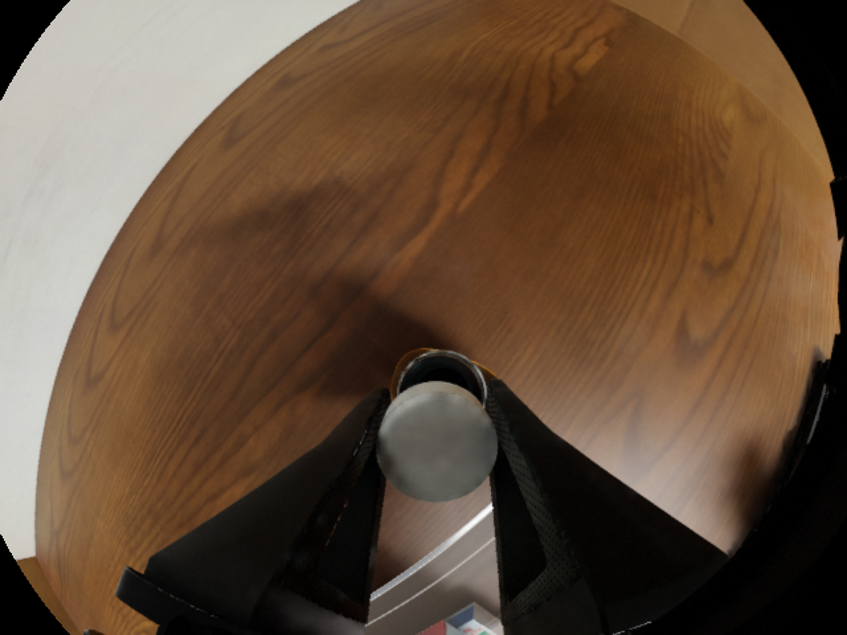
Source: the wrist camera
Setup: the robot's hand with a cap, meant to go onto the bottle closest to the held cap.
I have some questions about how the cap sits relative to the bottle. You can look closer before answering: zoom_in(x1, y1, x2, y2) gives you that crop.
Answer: zoom_in(300, 310, 560, 570)
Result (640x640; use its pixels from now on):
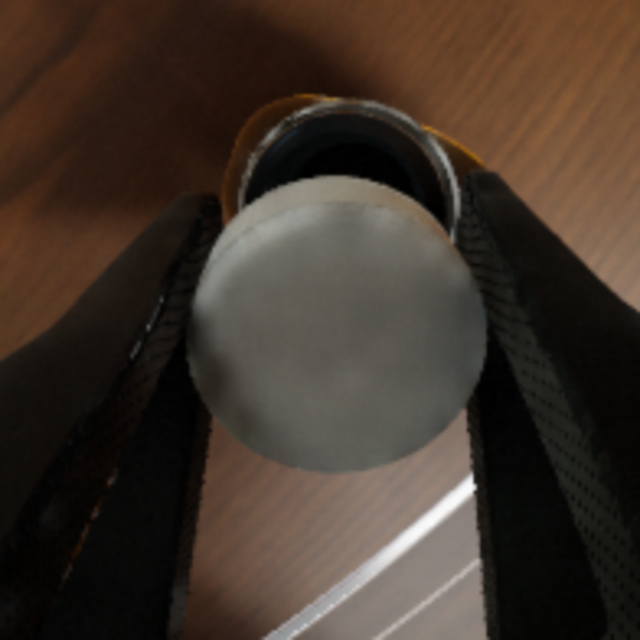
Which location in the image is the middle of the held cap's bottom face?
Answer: x=333, y=306
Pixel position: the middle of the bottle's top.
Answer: x=343, y=213
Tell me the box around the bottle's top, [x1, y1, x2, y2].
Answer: [241, 111, 446, 313]
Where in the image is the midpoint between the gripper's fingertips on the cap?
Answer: x=338, y=221
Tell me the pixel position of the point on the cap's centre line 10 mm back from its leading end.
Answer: x=336, y=336
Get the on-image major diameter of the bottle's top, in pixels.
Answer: 207
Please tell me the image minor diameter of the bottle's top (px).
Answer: 201
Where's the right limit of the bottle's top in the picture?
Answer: x=448, y=211
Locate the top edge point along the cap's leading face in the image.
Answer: x=334, y=175
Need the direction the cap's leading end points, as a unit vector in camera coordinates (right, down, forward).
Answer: [0.01, 0.04, 1.00]
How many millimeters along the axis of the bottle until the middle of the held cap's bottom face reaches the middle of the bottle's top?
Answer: Can't tell exactly from nearly end-on: roughly 3 to 14 mm. A look from the side would help.
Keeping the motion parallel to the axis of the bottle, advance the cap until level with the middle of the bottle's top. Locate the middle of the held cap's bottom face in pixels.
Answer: x=336, y=300
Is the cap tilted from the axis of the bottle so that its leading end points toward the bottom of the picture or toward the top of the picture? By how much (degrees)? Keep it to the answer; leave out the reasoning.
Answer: 9° up
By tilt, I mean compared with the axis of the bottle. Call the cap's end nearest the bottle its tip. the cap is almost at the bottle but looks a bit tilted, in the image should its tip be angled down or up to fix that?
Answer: its tip should be angled down.
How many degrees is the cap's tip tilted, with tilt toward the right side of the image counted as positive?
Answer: -6°
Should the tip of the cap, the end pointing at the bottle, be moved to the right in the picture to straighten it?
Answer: Yes
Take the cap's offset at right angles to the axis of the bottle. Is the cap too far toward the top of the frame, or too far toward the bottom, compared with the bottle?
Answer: Too far toward the bottom
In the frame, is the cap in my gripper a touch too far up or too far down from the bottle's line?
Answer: down
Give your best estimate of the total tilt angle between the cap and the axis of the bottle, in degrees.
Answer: 11
